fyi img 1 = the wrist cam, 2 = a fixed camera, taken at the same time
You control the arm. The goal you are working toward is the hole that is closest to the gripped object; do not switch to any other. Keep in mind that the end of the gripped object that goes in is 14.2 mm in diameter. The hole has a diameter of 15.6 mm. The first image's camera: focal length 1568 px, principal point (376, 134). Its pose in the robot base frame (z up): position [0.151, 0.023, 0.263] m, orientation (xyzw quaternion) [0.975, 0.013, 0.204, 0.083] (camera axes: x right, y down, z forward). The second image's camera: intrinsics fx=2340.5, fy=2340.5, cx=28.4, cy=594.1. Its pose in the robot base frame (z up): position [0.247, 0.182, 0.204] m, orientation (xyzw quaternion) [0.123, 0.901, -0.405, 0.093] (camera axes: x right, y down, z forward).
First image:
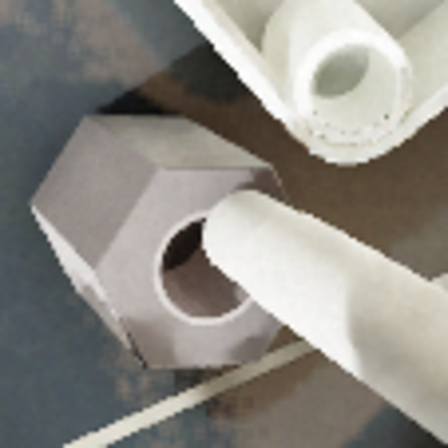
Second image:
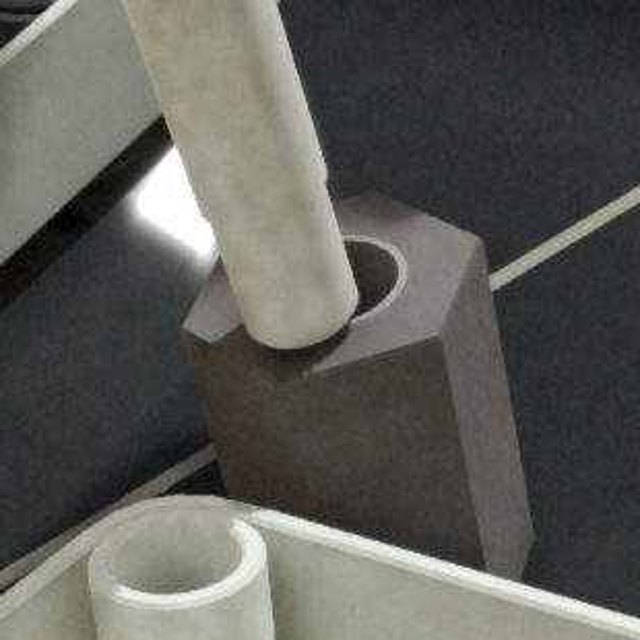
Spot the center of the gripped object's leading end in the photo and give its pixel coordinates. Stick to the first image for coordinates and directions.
(241, 231)
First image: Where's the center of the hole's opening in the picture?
(210, 268)
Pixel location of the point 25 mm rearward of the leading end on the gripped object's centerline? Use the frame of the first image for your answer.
(311, 276)
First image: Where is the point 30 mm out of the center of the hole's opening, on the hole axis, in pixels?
(279, 323)
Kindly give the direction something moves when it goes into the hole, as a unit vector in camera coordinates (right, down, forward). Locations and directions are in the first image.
[-0.40, -0.17, 0.90]
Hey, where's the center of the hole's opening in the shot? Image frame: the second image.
(329, 282)
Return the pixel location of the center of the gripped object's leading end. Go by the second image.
(303, 316)
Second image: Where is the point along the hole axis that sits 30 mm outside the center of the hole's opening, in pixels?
(277, 54)
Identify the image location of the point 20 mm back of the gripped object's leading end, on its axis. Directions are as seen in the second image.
(254, 169)
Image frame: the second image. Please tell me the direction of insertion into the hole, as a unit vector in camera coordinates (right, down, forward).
[0.27, 0.71, 0.66]
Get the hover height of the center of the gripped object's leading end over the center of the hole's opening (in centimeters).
0.1
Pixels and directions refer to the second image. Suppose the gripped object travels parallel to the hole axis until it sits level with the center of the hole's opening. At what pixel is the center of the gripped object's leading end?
(305, 321)
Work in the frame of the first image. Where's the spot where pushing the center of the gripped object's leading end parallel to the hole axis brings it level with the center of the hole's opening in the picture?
(239, 229)
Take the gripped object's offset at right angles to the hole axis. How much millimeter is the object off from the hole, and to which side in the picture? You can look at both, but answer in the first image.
5 mm to the right
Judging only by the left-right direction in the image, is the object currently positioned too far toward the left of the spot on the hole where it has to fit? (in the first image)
No
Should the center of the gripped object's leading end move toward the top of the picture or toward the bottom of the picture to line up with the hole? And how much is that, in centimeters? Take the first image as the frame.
0.5 cm down
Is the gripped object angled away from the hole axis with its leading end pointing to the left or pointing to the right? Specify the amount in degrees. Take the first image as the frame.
4° left
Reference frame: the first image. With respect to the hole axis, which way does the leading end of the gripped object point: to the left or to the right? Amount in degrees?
4° left
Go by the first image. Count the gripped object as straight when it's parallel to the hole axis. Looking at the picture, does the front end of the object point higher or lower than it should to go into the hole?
higher
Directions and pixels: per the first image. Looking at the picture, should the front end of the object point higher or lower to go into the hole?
lower
